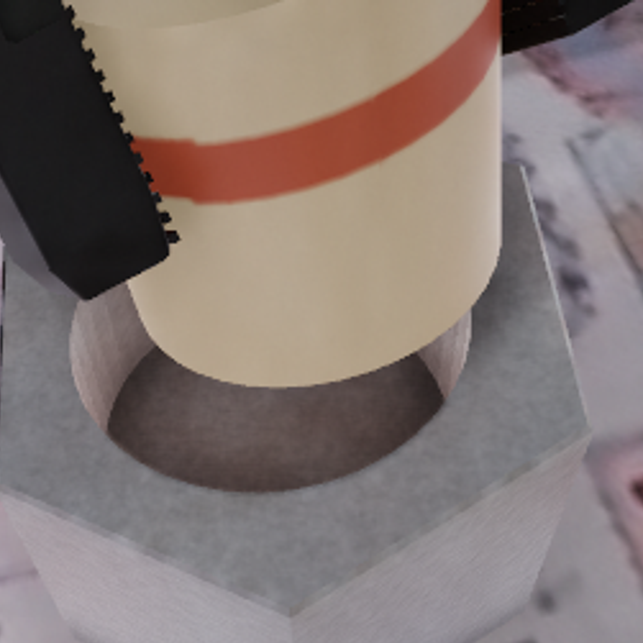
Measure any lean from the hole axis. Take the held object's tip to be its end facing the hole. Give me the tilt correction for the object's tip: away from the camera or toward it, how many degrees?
Away from the camera, 9.4°
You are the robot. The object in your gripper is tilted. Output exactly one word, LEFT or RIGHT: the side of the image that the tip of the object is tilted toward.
RIGHT
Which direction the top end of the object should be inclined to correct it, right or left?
It should be inclined to the right.
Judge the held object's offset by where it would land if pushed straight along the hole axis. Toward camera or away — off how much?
4.2 mm away from the camera.
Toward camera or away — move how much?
4.2 mm toward the camera.
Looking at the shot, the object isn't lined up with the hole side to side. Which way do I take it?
Left
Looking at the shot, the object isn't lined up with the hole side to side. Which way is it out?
Right
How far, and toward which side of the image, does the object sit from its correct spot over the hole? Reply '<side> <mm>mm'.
right 4.2mm
